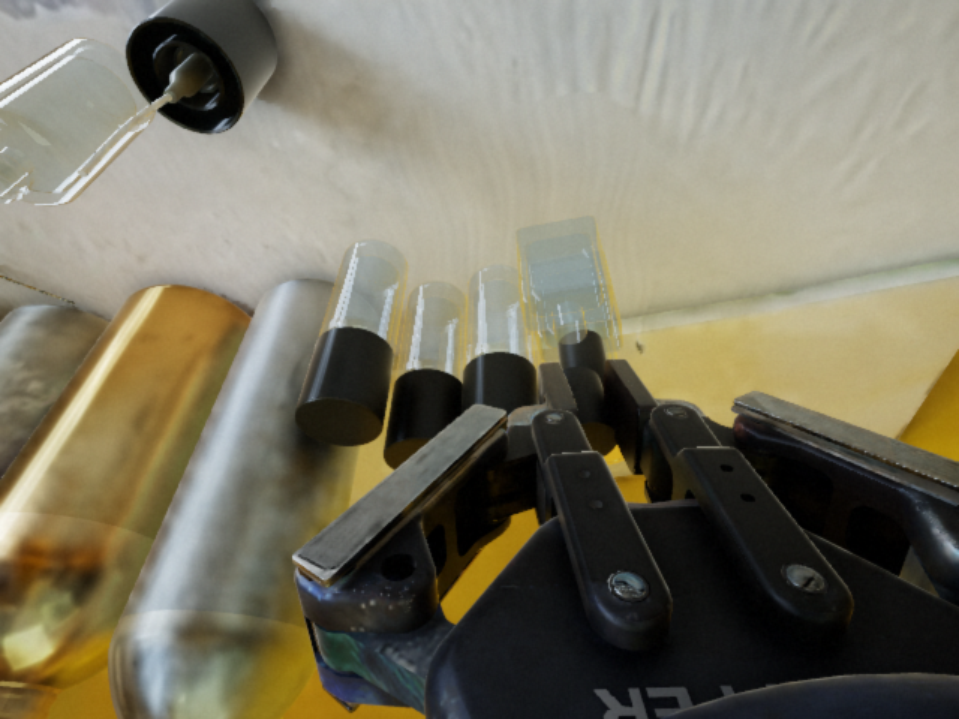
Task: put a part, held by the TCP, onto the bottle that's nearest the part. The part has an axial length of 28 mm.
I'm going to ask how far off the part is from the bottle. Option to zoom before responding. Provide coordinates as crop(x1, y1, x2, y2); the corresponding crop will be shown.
crop(440, 290, 640, 490)
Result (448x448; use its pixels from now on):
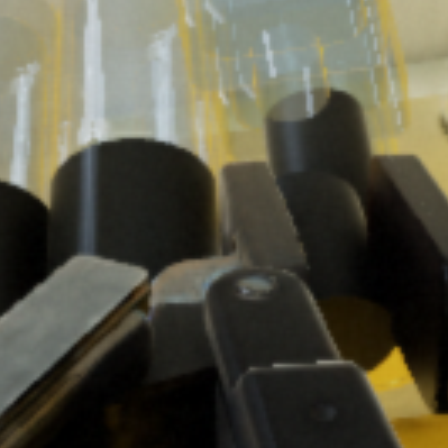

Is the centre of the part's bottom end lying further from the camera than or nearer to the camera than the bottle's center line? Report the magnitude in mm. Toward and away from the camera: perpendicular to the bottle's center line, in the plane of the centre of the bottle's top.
further, 7.0 mm

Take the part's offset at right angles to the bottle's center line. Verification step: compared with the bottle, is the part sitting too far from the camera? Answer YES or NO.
YES

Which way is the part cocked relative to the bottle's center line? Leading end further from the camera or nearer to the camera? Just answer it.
further

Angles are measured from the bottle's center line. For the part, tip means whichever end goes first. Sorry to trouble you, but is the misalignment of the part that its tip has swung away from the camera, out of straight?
Yes

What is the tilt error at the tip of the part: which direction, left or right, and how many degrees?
Left, 4°

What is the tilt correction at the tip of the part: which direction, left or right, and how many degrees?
Right, 4°
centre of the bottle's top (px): [292, 97]
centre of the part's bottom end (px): [301, 216]
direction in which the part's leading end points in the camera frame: [-0.02, -0.62, 0.78]
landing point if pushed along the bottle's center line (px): [288, 125]
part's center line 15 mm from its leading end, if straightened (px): [311, 293]
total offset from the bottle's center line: 7.1 mm
